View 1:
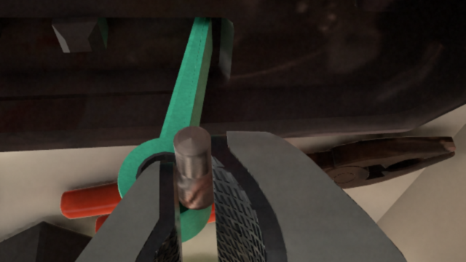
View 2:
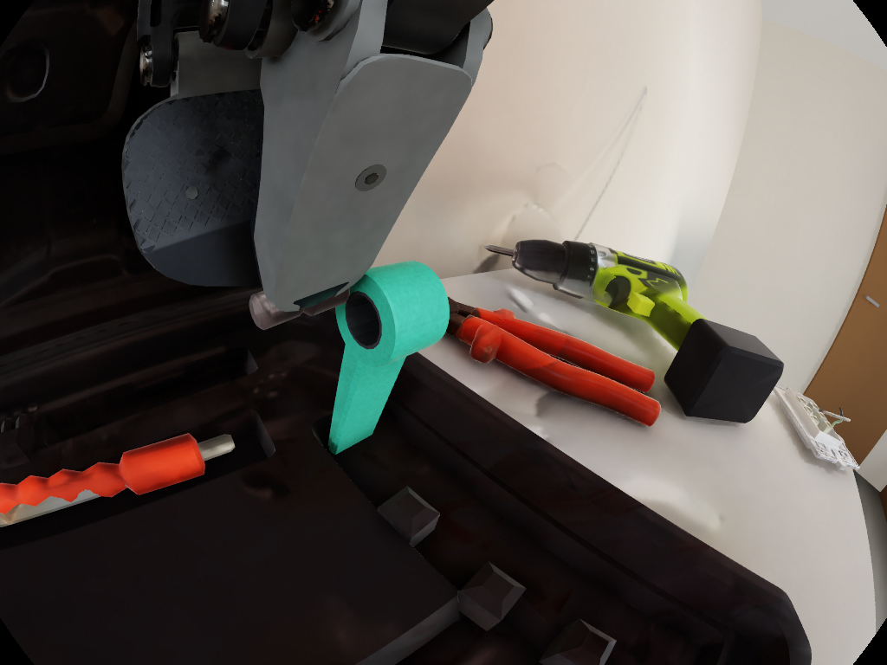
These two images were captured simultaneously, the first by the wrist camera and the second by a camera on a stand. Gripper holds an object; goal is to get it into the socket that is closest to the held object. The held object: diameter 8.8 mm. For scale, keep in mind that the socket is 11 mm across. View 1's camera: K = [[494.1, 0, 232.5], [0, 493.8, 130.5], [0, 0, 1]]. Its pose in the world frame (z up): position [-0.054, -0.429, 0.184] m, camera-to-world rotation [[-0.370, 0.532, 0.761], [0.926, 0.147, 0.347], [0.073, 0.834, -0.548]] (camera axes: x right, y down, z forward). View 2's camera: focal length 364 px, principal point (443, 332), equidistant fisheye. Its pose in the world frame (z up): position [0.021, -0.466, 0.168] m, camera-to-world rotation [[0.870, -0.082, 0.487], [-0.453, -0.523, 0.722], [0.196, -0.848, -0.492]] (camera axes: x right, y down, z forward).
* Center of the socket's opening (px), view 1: (163, 175)
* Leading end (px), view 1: (198, 194)
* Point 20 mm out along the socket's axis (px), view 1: (152, 126)
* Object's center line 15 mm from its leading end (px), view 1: (193, 154)
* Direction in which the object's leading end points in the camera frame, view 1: [0.00, 0.63, 0.78]
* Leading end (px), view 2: (340, 283)
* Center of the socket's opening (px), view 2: (362, 320)
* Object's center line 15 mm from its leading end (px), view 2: (278, 304)
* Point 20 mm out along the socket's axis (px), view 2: (276, 348)
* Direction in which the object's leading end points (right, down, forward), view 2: [0.66, -0.35, 0.67]
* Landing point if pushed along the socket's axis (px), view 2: (343, 282)
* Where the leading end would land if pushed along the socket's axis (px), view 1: (198, 196)
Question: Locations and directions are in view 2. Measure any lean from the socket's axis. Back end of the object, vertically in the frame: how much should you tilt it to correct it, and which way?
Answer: 5°, up
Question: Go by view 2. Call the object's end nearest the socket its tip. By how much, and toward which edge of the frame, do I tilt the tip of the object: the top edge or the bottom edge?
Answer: 5° toward the bottom edge
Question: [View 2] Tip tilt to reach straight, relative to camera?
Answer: 3° away from the camera.
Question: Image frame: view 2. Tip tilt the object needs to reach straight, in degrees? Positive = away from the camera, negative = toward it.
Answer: +3°
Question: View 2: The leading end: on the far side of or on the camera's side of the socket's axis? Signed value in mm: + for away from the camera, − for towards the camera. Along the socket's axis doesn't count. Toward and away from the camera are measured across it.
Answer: 3.3
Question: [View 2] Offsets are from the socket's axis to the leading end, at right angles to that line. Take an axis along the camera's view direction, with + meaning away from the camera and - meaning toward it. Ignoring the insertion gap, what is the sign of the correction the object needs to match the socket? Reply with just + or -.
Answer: -
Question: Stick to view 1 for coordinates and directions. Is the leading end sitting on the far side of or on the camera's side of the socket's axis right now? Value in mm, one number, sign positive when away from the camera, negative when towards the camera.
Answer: -6.7
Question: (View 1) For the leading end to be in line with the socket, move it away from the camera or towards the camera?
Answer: Away
